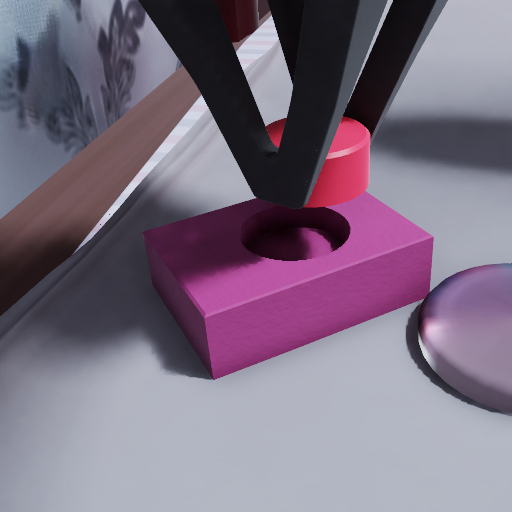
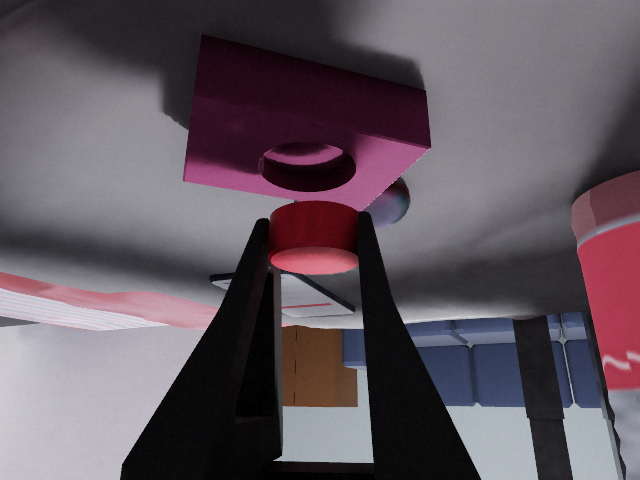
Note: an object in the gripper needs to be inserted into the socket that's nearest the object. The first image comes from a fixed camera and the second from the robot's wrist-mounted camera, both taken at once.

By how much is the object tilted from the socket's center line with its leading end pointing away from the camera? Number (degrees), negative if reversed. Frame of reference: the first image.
0
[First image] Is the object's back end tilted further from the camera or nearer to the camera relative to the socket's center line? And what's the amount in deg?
0°
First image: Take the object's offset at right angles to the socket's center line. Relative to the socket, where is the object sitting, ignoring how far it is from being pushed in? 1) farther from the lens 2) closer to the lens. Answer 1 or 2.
2
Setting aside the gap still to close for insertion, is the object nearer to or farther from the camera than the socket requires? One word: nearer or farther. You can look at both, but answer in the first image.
nearer
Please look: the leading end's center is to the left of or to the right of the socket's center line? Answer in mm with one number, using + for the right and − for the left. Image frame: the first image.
6.0
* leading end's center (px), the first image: (313, 181)
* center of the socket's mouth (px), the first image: (294, 230)
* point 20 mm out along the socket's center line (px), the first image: (291, 166)
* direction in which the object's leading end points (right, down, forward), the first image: [0.07, 0.84, 0.53]
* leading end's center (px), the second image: (315, 220)
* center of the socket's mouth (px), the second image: (307, 169)
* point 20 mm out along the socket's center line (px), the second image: (305, 226)
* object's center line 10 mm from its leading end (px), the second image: (315, 249)
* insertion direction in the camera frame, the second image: [0.01, -0.93, 0.36]
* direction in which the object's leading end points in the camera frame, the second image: [0.00, -0.93, 0.36]
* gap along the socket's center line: 15.9 mm
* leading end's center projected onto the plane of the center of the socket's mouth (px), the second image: (316, 177)
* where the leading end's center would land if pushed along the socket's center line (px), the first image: (315, 231)
